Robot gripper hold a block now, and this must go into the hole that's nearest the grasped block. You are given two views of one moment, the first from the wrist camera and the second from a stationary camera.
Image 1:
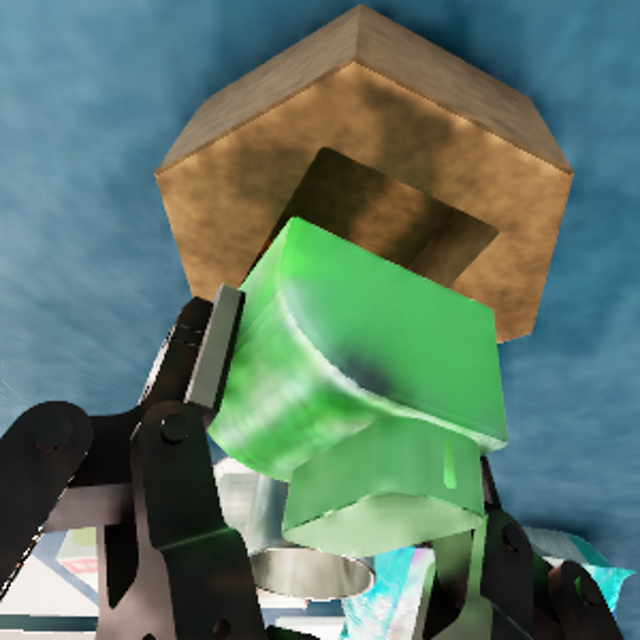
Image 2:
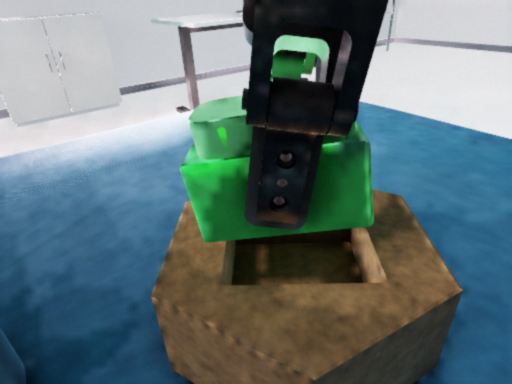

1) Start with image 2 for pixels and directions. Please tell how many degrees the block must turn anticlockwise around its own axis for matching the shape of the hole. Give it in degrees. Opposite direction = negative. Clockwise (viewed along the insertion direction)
+2.9
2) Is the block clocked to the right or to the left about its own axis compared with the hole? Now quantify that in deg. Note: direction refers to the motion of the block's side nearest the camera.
Left, 2.9°
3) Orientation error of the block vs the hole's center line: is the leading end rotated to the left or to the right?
Right
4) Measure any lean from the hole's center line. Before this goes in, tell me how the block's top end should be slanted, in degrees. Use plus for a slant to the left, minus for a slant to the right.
-7.6°
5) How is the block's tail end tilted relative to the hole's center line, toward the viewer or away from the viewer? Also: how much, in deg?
Toward, 0.8°
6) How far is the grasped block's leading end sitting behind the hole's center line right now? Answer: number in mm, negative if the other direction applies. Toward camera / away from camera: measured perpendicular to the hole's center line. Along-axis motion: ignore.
+4
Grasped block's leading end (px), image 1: [338, 319]
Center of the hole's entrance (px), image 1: [361, 261]
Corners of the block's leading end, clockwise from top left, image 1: [295, 212], [495, 306], [367, 391], [205, 329]
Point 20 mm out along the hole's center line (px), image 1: [359, 309]
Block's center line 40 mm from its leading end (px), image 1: [317, 468]
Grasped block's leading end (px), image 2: [285, 194]
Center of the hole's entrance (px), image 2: [296, 236]
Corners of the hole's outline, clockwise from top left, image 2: [231, 203], [354, 200], [388, 282], [218, 285]
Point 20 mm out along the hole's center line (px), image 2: [297, 201]
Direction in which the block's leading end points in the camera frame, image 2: [0.18, 0.85, 0.50]
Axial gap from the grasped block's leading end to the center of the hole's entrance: 22 mm
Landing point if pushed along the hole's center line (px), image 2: [285, 231]
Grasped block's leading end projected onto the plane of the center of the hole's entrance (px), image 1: [342, 267]
